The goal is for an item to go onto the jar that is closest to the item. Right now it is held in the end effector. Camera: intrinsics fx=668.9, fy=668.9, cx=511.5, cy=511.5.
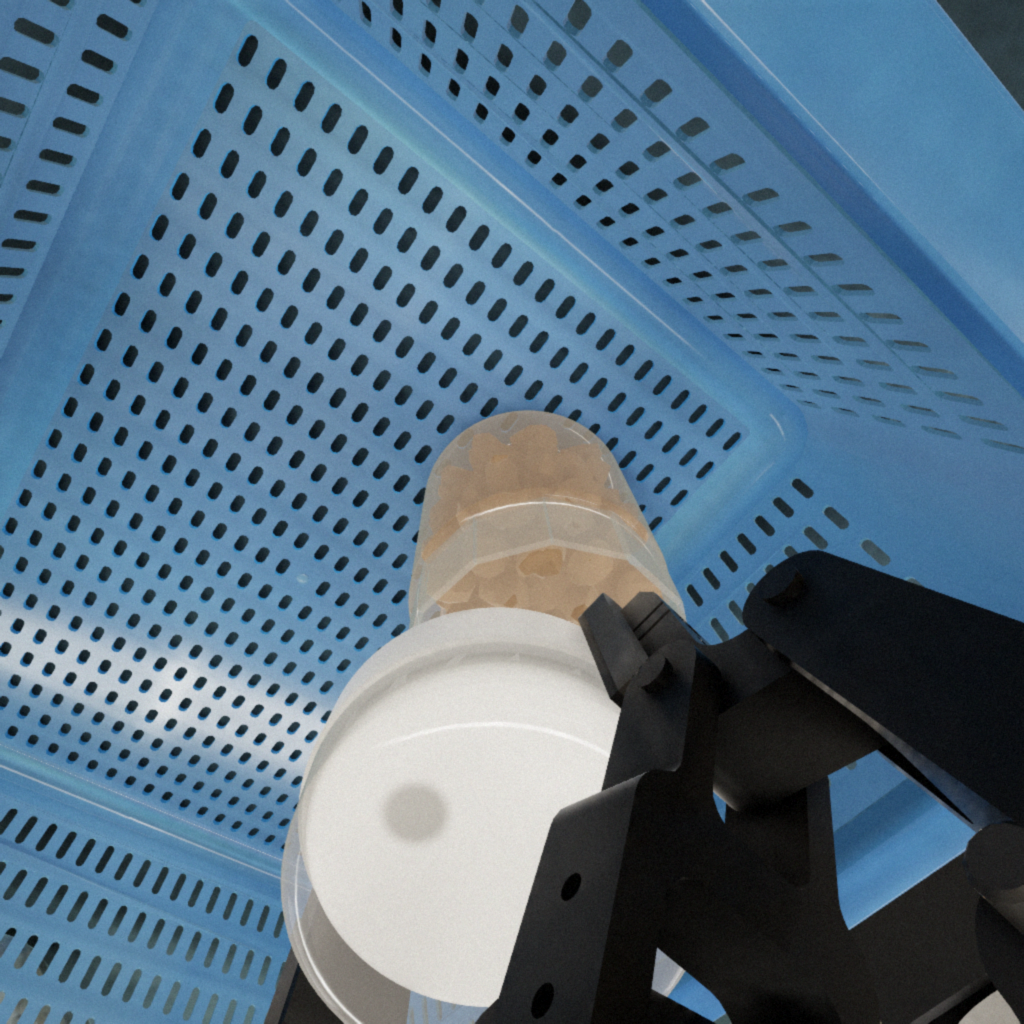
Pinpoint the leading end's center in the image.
(496, 774)
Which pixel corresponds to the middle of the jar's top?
(549, 666)
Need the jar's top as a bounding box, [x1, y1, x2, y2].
[406, 542, 691, 769]
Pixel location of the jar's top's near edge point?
(541, 540)
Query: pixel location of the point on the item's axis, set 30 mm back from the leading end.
(498, 884)
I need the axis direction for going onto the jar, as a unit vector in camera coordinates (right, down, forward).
[-0.05, -0.45, 0.89]
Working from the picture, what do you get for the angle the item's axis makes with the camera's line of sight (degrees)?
31 degrees
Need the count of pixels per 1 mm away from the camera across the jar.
3.7
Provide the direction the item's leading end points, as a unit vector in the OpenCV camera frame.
[-0.03, -0.17, 0.99]
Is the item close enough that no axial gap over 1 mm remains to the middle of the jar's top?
No
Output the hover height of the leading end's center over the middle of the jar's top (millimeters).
17.3 mm
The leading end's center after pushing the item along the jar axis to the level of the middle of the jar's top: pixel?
(494, 711)
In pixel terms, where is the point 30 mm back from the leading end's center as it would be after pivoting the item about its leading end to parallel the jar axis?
(501, 927)
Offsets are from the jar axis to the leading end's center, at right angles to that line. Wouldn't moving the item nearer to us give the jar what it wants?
Yes
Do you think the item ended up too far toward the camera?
No
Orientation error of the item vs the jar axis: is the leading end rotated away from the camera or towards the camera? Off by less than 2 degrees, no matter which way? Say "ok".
Away
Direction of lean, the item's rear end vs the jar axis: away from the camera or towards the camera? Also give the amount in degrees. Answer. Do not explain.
Towards, 17 degrees
